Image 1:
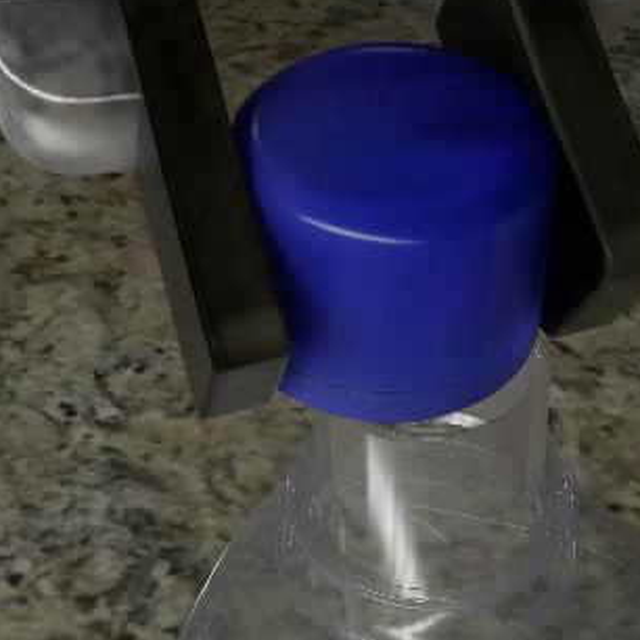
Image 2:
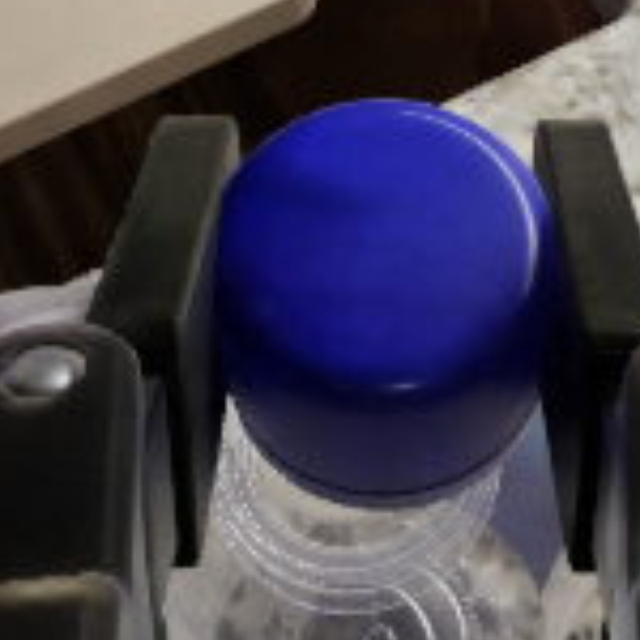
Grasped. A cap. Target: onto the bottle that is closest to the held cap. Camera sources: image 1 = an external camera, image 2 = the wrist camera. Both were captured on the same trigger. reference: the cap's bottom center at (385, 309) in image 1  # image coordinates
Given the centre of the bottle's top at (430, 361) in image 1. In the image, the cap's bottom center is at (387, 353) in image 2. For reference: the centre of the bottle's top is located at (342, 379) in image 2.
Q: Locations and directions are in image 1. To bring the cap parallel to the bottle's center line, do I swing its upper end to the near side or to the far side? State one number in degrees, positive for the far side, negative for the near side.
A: 6
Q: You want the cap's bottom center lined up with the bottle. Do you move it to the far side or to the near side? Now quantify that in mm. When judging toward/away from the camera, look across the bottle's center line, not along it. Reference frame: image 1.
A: 1 mm to the far side
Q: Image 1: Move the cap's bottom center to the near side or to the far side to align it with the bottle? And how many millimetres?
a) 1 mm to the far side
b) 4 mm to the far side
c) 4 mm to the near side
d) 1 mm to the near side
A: a
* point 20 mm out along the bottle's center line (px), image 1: (432, 203)
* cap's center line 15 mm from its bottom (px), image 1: (390, 194)
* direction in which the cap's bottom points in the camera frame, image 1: [-0.02, 0.71, 0.71]
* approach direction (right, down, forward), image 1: [0.02, 0.78, 0.63]
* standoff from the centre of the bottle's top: 8 mm
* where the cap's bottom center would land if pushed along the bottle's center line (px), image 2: (388, 381)
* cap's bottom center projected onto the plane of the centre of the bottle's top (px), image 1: (386, 370)
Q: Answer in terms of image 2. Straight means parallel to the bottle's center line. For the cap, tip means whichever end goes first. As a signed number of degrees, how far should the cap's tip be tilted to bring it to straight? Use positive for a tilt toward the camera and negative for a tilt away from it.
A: -6°
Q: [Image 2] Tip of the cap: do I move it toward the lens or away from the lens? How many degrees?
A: Away from the lens, 6°
